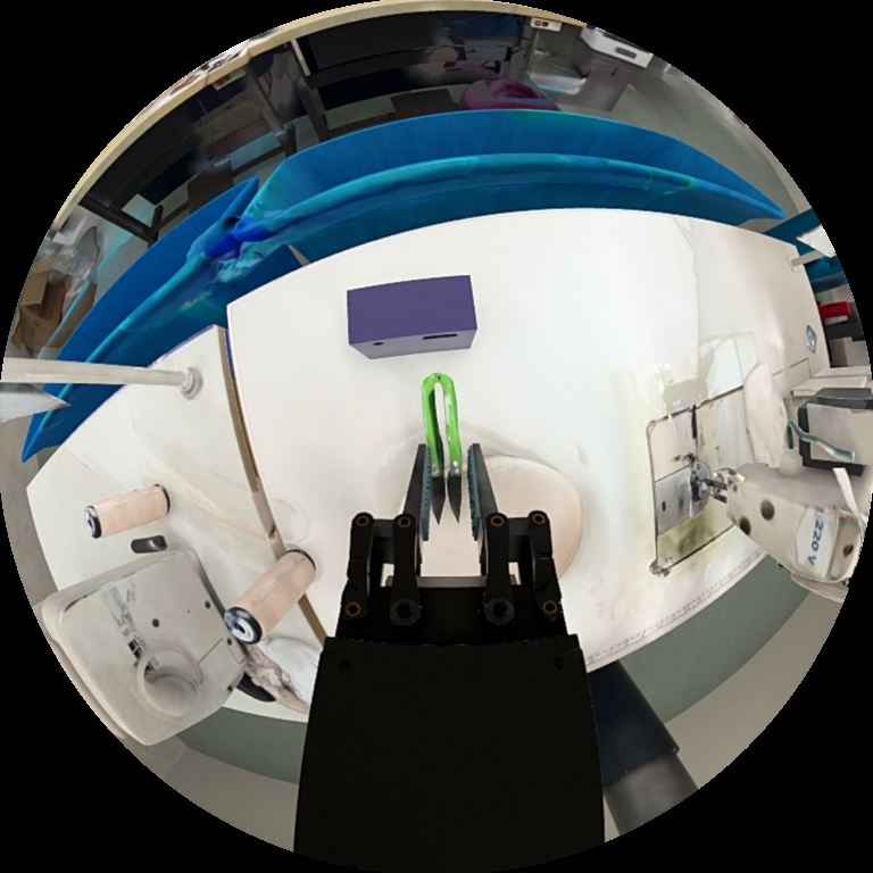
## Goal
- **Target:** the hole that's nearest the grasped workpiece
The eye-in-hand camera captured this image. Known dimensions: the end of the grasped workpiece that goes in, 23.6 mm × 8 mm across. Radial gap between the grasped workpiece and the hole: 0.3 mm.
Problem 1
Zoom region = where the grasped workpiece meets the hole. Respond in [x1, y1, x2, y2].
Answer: [320, 310, 550, 540]
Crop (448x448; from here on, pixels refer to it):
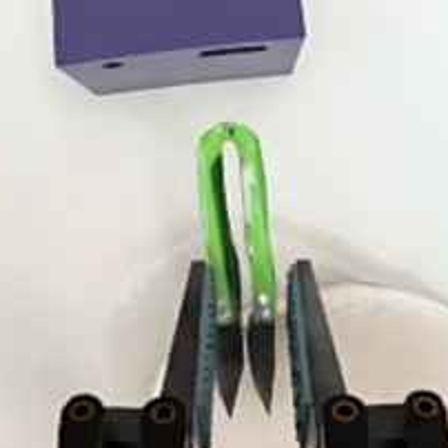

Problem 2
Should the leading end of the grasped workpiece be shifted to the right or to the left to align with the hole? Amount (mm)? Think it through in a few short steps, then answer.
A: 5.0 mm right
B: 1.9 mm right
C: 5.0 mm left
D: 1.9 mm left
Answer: Leading end at [225, 122], hole at [233, 51]
Gap along the axis ≈ 25.6 mm
Pushed straight in, it lands at [218, 50]
Its miss has a component of 14.4 px to the left
Scale that way ≈ 2.87 px/mm
Offset = 14.4 / 2.87 = 5.0 mm
Answer: A

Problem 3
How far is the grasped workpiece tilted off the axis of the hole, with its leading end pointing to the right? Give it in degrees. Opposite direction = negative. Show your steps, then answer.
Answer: Leading end at [225, 122]
50 mm back along its center line: [240, 267]
If it were straight, that would be at [239, 267]
The difference has a component of 0.7 px to the right
At about 2.91 px/mm, that's 0.7 / 2.91 = 0.2 mm
Its rear end leans asin(0.2 / 50) = 0° that way
Answer: 0
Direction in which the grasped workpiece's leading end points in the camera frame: [-0.10, -0.99, -0.07]
